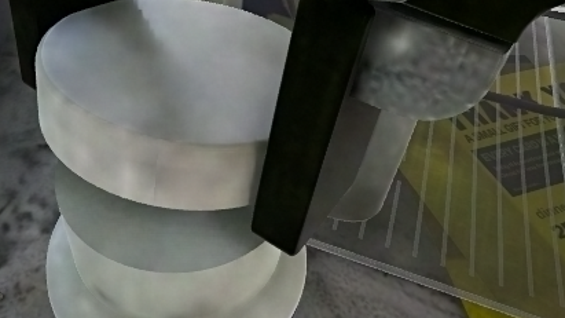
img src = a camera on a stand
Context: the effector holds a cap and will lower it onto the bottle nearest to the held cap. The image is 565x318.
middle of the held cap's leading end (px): (185, 111)
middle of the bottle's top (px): (178, 163)
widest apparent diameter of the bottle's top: 242 px
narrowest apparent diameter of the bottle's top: 186 px
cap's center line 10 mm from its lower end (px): (192, 59)
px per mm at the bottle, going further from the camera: 4.5
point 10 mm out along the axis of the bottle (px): (178, 121)
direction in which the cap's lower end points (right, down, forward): [-0.16, 0.82, 0.56]
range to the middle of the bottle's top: 8.7 cm
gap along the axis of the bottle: 7 mm
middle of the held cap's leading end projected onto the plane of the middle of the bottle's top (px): (185, 140)

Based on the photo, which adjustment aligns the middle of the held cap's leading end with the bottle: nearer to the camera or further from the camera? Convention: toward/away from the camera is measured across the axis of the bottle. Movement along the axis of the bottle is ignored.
nearer

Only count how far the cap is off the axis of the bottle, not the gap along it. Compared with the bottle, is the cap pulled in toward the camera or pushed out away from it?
Pushed out

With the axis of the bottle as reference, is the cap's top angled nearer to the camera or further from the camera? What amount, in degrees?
9 deg further

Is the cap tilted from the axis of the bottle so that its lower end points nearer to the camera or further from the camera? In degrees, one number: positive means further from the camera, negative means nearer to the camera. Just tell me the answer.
-9

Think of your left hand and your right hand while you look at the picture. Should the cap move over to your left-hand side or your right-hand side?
It should move over to the left-hand side.

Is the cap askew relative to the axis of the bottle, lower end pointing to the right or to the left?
left

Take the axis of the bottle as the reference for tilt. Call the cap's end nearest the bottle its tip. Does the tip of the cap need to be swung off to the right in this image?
Yes.
